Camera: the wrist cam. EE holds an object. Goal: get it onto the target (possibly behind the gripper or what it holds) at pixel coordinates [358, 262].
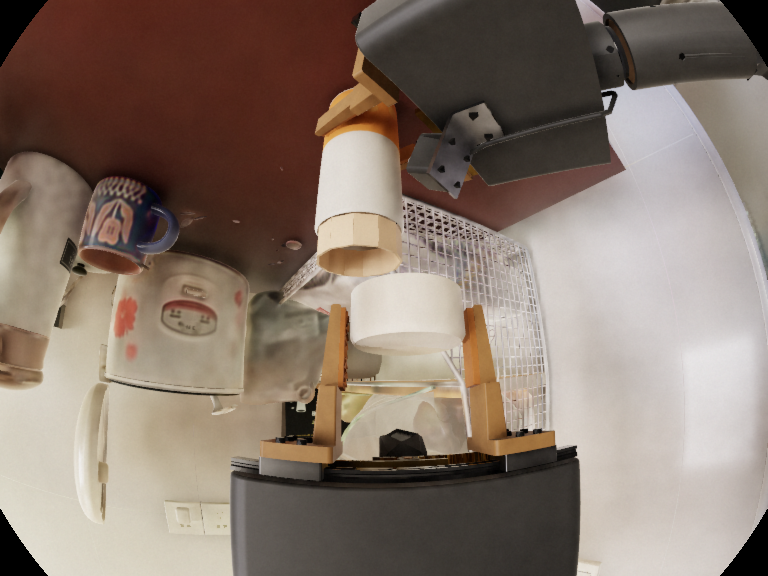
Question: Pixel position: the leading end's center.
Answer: (406,296)
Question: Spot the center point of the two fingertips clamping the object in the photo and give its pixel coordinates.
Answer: (407,311)
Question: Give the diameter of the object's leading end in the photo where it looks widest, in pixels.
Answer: 110 px
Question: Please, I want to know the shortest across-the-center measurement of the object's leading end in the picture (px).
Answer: 42 px
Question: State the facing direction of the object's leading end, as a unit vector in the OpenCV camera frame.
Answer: [-0.01, -0.92, 0.40]
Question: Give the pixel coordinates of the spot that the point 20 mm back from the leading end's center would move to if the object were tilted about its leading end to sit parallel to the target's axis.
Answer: (407,339)
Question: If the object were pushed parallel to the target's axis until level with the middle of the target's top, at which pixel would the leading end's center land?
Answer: (404,248)
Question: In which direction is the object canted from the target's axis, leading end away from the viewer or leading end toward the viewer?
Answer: away
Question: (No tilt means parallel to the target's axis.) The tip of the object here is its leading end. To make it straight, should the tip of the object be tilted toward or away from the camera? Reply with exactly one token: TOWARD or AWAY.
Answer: TOWARD
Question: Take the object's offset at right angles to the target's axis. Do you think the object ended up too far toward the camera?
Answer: Yes
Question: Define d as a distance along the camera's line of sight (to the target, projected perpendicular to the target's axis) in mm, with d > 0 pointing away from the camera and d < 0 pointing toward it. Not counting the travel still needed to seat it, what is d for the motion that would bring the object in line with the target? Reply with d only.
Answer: 18.4
